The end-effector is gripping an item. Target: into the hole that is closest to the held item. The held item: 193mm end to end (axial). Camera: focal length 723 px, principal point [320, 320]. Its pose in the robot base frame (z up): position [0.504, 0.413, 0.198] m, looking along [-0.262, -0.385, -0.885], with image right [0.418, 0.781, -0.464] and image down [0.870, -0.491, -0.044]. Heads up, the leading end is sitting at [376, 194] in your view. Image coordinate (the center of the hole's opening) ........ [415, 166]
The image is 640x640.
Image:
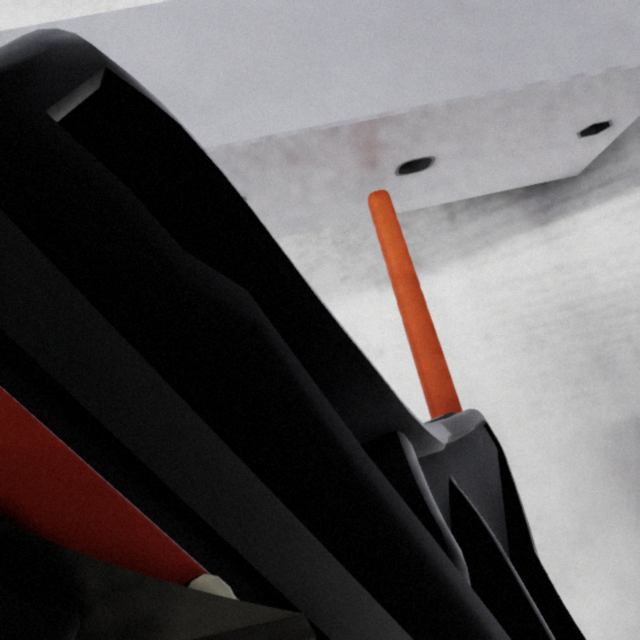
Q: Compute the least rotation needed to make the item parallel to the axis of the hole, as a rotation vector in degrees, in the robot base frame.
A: [1, 6, -5]
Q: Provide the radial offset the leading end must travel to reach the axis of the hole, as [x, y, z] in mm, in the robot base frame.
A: [1.9, 7.9, -5.1]
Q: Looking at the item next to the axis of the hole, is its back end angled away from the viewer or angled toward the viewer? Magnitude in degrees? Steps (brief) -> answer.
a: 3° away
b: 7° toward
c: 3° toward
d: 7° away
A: Leading end at [376, 194]
30 mm back along its center line: [418, 324]
If it were straight, that would be at [412, 330]
The difference has a component of 2.3 px toward the viewer
At about 0.64 px/mm, that's 2.3 / 0.64 = 3.6 mm
Its back end leans asin(3.6 / 30) = 7° that way, so its leading end points away from the viewer
So: b
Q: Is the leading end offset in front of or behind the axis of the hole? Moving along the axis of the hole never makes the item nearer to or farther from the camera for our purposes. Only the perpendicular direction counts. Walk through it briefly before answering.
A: Leading end at [376, 194], hole at [415, 166]
Gap along the axis ≈ 4.4 mm
Pushed straight in, it lands at [371, 174]
Its miss has a component of 3.9 px toward the viewer
Scale that way ≈ 1.58 px/mm
Offset = 3.9 / 1.58 = 2.5 mm
So: in front
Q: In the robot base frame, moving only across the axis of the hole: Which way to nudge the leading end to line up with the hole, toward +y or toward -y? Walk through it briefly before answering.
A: Move to the right ≈ 9.3 mm, along [0.22, 0.93, -0.30]
Move away from the viewer ≈ 2.5 mm, along [-0.07, -0.29, -0.95]
y: 9.3 × 0.93 + 2.5 × -0.29 = 7.9 mm
So: +y
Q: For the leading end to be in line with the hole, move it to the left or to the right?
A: right
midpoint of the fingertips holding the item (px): [427, 408]
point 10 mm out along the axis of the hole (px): [426, 209]
